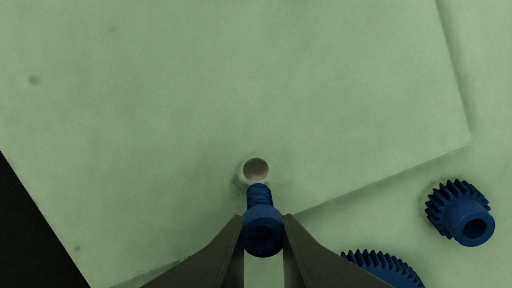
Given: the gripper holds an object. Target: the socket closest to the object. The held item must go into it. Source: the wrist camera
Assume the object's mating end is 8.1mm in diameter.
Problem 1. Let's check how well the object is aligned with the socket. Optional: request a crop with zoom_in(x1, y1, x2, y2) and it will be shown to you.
zoom_in(190, 120, 320, 250)
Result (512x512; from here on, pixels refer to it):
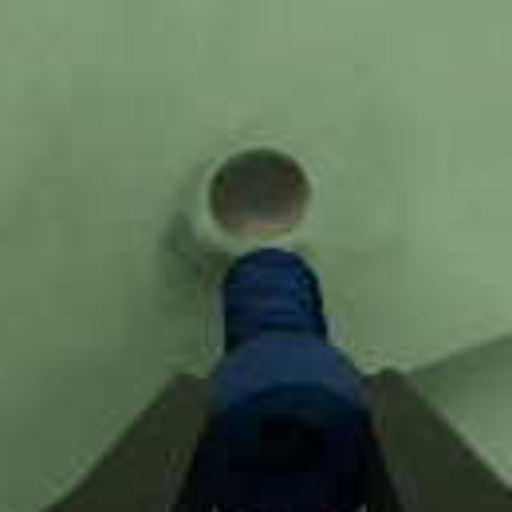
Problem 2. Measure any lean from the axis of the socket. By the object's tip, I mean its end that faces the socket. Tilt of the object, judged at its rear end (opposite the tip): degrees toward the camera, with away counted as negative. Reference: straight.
2°
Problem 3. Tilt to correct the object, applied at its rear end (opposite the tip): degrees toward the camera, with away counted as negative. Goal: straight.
-2°
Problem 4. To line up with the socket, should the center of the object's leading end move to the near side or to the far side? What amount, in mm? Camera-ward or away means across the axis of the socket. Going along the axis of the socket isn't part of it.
near side, 1.6 mm
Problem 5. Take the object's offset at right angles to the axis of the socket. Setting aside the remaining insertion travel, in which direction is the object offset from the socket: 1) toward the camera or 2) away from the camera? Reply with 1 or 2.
2
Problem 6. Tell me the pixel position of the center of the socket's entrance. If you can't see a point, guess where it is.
(259, 197)
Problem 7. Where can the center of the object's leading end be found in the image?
(271, 292)
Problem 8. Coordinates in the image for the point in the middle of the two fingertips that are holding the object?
(298, 455)
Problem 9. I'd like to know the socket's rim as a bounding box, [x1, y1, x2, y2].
[210, 151, 309, 242]
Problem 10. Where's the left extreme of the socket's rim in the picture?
(210, 205)
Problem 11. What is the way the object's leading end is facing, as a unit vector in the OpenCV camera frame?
[-0.04, -0.32, 0.95]
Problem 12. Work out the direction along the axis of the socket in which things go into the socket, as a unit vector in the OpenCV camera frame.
[-0.06, -0.35, 0.93]
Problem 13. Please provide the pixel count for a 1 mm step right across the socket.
11.2
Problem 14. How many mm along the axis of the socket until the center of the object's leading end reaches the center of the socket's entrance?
15.8 mm
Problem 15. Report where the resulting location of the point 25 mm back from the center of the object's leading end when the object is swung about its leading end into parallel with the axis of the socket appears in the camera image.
(296, 452)
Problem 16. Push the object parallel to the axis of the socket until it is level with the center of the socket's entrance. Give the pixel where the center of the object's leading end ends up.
(258, 213)
